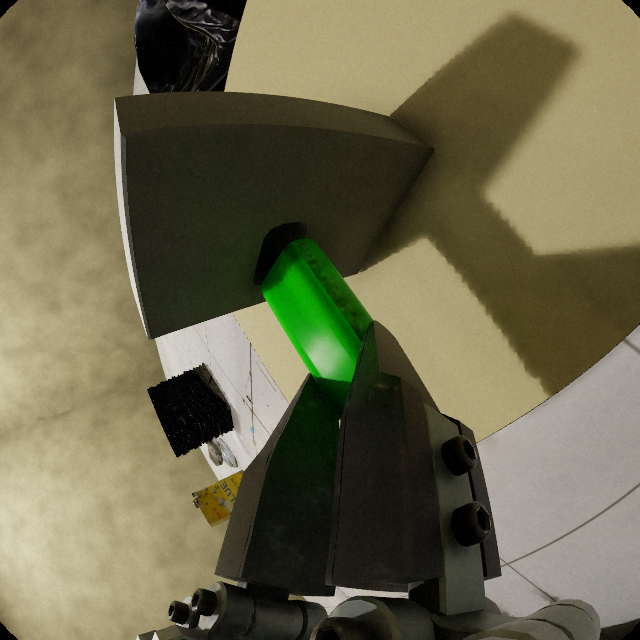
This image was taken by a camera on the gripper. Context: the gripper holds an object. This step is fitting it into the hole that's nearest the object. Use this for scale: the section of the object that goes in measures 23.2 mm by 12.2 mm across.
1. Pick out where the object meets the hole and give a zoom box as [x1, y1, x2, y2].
[210, 210, 410, 410]
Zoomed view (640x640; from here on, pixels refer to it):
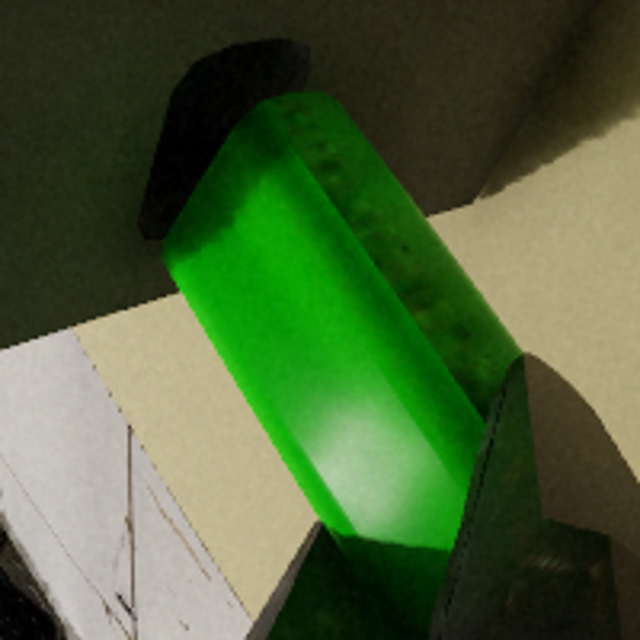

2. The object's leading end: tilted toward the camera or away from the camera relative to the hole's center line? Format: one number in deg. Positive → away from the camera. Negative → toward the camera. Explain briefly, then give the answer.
Leading end at [246, 181]
30 mm back along its center line: [425, 447]
If it were straight, that would be at [428, 441]
The difference has a component of 4.1 px away from the camera
At about 2.57 px/mm, that's 4.1 / 2.57 = 1.6 mm
Its tail end leans asin(1.6 / 30) = 3° that way, so its leading end points toward the camera
Answer: -3

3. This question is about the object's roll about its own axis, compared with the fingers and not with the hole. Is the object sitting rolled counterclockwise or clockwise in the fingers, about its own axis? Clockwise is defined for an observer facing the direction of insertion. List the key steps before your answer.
Across its leading end, its midline runs from [194, 259] to [306, 91]
Square in the fingers, that would run from [178, 260] to [322, 93]
So it's rolled about 11° counterclockwise
Answer: Counterclockwise

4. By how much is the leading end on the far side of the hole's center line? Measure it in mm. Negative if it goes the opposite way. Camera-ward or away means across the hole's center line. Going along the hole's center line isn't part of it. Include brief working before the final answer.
Leading end at [246, 181], hole at [221, 146]
Gap along the axis ≈ 3.3 mm
Pushed straight in, it lands at [228, 156]
Its miss has a component of 12.6 px away from the camera
Scale that way ≈ 5.79 px/mm
Offset = 12.6 / 5.79 = 2.2 mm
Answer: +2.2

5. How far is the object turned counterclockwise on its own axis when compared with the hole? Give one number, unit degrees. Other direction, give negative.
-13

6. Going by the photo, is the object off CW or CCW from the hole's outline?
It's off 13° CW.

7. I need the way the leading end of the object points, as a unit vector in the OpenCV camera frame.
[-0.54, -0.80, 0.28]

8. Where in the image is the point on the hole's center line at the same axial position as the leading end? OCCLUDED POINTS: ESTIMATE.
[239, 171]

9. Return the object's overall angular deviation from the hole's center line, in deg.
3°
